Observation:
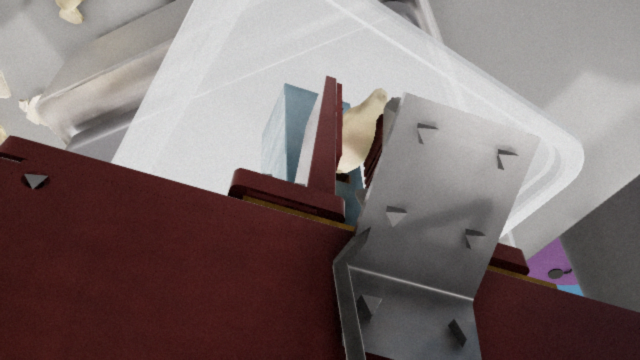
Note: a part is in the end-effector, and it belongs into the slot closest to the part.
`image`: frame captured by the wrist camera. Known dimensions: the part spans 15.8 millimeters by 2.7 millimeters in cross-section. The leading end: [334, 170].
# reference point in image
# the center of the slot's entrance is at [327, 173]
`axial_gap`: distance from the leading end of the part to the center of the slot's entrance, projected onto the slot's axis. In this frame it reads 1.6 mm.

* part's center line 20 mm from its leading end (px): [361, 126]
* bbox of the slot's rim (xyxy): [303, 162, 350, 183]
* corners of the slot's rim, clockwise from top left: [303, 162], [348, 174], [350, 183], [304, 171]
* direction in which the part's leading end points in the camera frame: [-0.45, 0.74, 0.50]
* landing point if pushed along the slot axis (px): [332, 173]
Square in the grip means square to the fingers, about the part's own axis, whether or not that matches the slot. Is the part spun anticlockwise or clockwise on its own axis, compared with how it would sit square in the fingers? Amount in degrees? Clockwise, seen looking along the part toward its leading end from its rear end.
2.0° anticlockwise
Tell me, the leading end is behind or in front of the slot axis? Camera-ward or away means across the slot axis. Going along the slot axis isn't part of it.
behind
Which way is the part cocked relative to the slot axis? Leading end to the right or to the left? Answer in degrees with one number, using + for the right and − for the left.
-1.3
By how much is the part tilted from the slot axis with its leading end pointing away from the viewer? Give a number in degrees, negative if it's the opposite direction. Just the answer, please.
-8.2
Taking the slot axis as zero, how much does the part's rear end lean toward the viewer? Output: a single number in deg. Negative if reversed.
-8.2
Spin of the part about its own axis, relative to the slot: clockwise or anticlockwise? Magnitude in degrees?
5.2° clockwise
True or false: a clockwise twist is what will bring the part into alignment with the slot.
False
